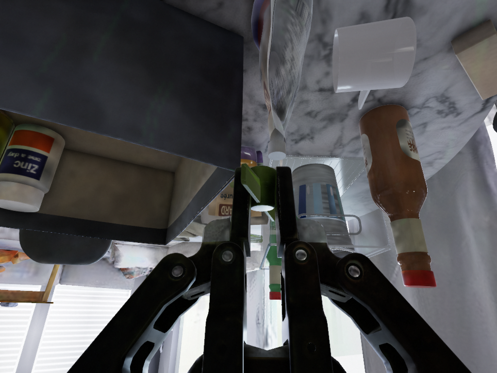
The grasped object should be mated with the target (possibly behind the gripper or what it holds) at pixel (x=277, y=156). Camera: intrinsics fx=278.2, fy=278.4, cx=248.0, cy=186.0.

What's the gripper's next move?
Shift the grasped object 8.6 mm right and 3.9 mm away from the camera. Then slide it straight on.

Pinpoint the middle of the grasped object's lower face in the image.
(261, 170)

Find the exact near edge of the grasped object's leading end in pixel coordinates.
(260, 163)

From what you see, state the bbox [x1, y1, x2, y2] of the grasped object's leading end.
[244, 163, 277, 177]

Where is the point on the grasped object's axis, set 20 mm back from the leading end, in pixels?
(261, 207)

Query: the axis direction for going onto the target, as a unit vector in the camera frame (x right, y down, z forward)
[0.03, -0.92, 0.39]

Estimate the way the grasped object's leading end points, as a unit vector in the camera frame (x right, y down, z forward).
[0.01, -0.93, 0.36]

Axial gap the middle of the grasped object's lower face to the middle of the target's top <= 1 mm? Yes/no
No

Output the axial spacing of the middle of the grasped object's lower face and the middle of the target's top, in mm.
10.7 mm

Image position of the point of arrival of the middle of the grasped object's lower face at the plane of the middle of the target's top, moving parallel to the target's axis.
(261, 152)

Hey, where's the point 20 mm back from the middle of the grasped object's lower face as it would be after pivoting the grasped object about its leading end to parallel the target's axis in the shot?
(260, 207)

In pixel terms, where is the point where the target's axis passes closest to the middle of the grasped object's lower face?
(277, 173)
